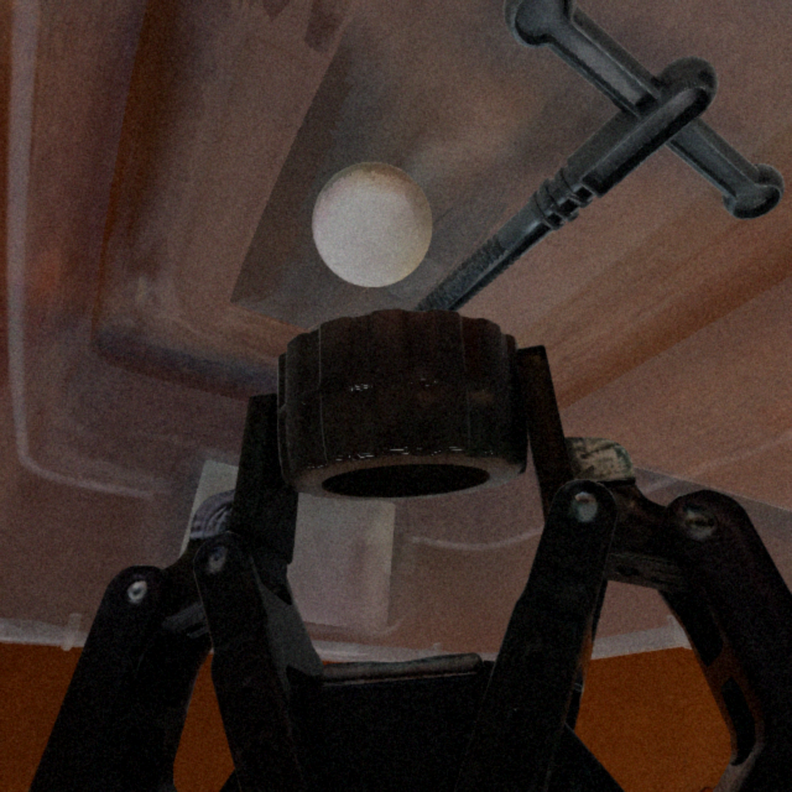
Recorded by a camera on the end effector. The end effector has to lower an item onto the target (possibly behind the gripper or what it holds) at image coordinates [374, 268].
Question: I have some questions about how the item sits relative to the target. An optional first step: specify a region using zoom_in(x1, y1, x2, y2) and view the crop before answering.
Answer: zoom_in(220, 90, 630, 500)
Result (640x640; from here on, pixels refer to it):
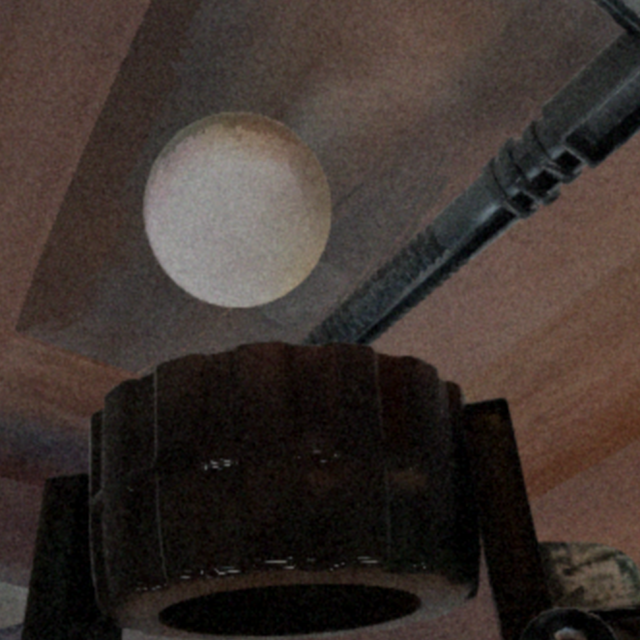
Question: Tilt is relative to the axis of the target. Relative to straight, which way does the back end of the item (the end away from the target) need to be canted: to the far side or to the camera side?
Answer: Camera side
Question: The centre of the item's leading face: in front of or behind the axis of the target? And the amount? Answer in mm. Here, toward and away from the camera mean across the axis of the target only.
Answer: 0.0 mm
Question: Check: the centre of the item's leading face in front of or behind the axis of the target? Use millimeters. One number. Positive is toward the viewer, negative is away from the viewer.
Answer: 0.0
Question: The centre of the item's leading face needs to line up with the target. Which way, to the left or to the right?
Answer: Left
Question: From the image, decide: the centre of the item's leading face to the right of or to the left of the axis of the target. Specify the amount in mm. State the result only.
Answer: 5.6 mm right
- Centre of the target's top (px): [240, 278]
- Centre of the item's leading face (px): [278, 423]
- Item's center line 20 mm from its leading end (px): [285, 540]
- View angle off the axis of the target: 45 degrees
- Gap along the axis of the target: 33.7 mm
